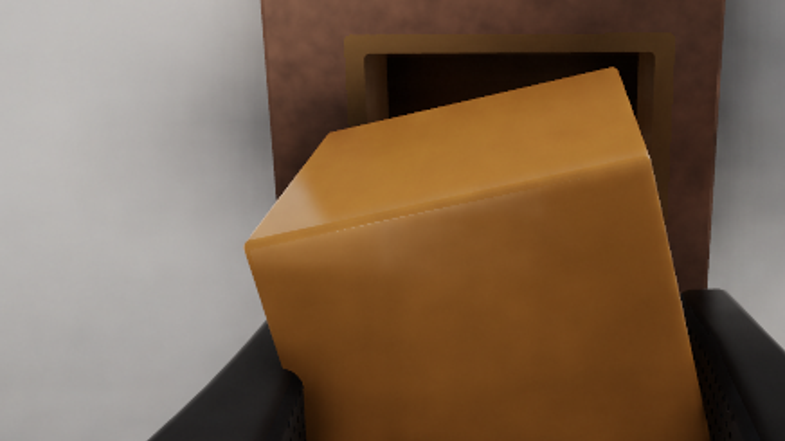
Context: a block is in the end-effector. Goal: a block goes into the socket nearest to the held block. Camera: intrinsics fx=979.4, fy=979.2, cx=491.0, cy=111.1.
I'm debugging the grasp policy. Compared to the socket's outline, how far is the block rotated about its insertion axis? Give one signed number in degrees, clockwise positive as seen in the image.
-13°

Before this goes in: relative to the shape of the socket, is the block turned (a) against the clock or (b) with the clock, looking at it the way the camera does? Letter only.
a

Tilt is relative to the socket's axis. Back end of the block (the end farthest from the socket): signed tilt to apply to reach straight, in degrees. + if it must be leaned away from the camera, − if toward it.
3°

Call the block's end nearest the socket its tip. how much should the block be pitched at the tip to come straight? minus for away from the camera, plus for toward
+3°

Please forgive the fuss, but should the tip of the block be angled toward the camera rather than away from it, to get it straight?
Yes

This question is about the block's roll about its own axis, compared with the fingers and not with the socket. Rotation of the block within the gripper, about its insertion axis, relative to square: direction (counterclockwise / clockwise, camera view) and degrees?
counterclockwise, 14°

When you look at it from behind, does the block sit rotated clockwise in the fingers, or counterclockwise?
counterclockwise

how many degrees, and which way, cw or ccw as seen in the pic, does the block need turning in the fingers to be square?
14° cw

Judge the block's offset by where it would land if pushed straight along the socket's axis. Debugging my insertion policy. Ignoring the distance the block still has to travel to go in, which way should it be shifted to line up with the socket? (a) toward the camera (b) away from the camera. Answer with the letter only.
a
